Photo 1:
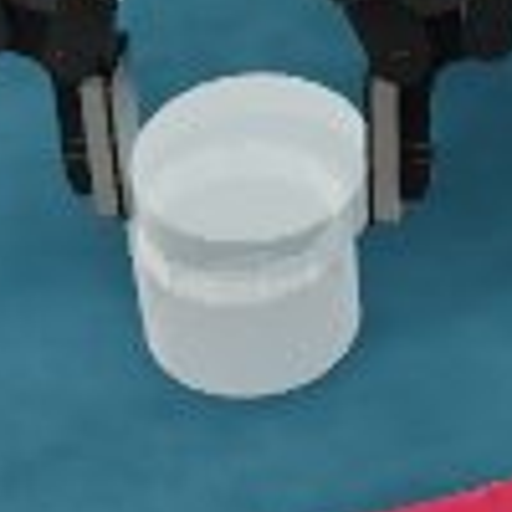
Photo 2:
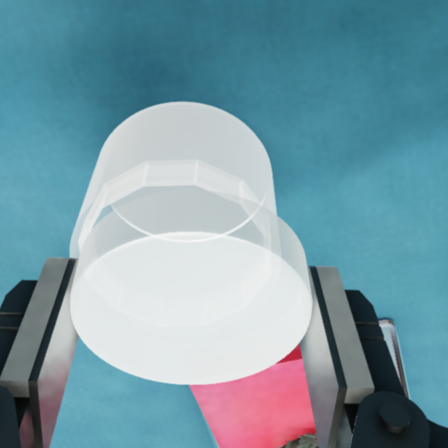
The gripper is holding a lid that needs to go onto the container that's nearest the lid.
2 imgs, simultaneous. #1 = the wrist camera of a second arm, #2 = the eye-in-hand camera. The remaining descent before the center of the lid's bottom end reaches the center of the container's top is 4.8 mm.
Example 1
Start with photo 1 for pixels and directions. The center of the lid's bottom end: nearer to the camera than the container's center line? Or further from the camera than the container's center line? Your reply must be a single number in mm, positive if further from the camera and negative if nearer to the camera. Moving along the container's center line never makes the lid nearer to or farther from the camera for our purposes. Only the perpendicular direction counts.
-1.1

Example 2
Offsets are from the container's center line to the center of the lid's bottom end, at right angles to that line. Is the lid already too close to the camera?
Yes

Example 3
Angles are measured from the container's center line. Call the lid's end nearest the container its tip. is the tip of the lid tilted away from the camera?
yes

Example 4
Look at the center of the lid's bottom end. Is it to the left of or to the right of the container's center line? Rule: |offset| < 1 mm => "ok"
Right

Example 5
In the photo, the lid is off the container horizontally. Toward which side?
The right side
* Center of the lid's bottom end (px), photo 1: (255,193)
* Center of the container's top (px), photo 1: (238,209)
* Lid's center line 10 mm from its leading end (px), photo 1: (251,161)
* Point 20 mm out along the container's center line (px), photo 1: (229,139)
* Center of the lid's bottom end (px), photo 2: (193,274)
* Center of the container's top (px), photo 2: (176,259)
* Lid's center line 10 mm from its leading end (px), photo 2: (192,309)
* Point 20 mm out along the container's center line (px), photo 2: (170,322)
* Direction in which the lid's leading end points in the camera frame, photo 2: [-0.02, -0.57, 0.82]
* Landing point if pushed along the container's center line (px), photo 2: (194,260)
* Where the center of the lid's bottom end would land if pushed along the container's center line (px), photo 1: (257,209)
